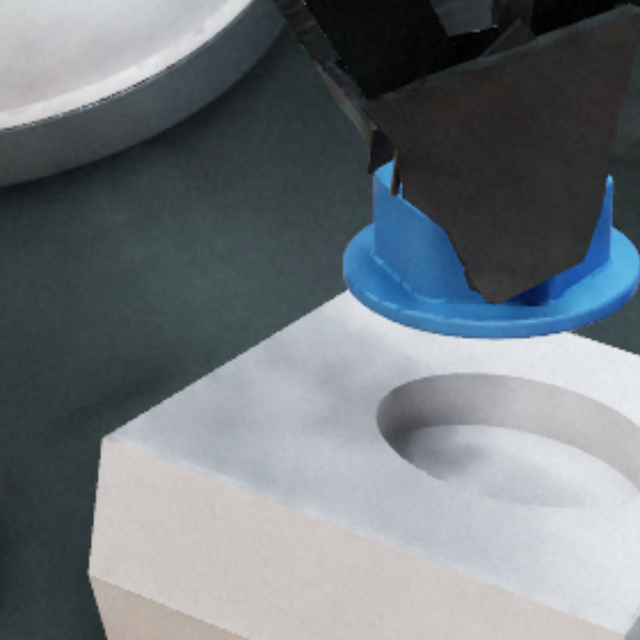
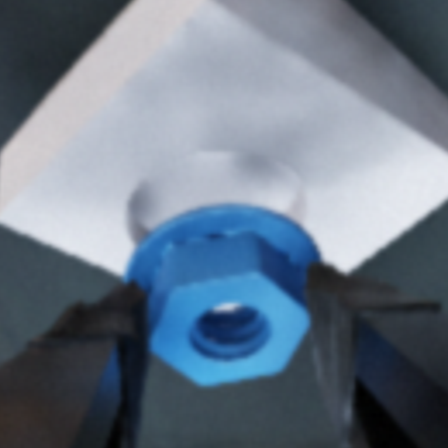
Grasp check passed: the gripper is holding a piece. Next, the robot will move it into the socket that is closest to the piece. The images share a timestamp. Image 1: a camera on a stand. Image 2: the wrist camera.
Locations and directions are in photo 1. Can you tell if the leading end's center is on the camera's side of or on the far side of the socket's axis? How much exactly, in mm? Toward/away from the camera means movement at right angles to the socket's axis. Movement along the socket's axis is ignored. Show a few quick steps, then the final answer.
Photo 1: leading end at (491, 274), socket at (519, 435)
Photo 2: leading end at (223, 280), socket at (217, 215)
Let g be the gap along the axis, d the offset away from photo 1's camera, and s the offset to the right in photo 1
s ≈ -6.9 mm
In photo 1 it looks 17.6 mm out along the axis: 0.9 g + 0.43 d + 0.01 s = 17.6
In photo 2 it looks -0.3 mm across the axis (right is positive): 0.88 d - 0.47 s = -0.3
Solving: g = 21.6 mm, d = -4.0 mm
Answer: Camera's side, 4.0 mm
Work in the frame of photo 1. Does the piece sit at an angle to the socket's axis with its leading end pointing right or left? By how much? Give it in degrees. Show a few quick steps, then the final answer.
Leading end at (491, 274)
10 mm back along its center line: (492, 194)
If it were straight, that would be at (506, 193)
The difference has a component of 13.3 px left
At about 8.81 px/mm, that's 13.3 / 8.81 = 1.5 mm
Its rear end leans asin(1.5 / 10) = 9° that way, so its leading end points right
Answer: Right, 9 degrees
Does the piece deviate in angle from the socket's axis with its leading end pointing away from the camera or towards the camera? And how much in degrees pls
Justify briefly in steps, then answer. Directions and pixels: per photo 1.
Leading end at (491, 274)
10 mm back along its center line: (492, 194)
If it were straight, that would be at (506, 193)
The difference has a component of 2.4 px towards the camera
At about 2.75 px/mm, that's 2.4 / 2.75 = 0.9 mm
Its rear end leans asin(0.9 / 10) = 5° that way, so its leading end points away from the camera
Answer: Away, 5 degrees
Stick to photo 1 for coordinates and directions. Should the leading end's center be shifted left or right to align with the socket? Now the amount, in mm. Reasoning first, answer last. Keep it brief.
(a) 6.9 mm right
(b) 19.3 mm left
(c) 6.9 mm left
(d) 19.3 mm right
Leading end at (491, 274), socket at (519, 435)
Gap along the axis ≈ 21.5 mm
Pushed straight in, it lands at (460, 438)
Its miss has a component of 57.2 px left
Scale that way ≈ 8.26 px/mm
Offset = 57.2 / 8.26 = 6.9 mm
Answer: a
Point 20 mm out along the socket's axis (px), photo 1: (549, 285)
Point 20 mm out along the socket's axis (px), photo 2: (228, 300)
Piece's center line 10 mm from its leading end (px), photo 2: (228, 322)
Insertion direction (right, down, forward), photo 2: [-0.05, -0.70, 0.72]
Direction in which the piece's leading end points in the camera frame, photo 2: [-0.01, -0.56, 0.83]
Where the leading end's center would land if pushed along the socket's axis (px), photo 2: (211, 188)
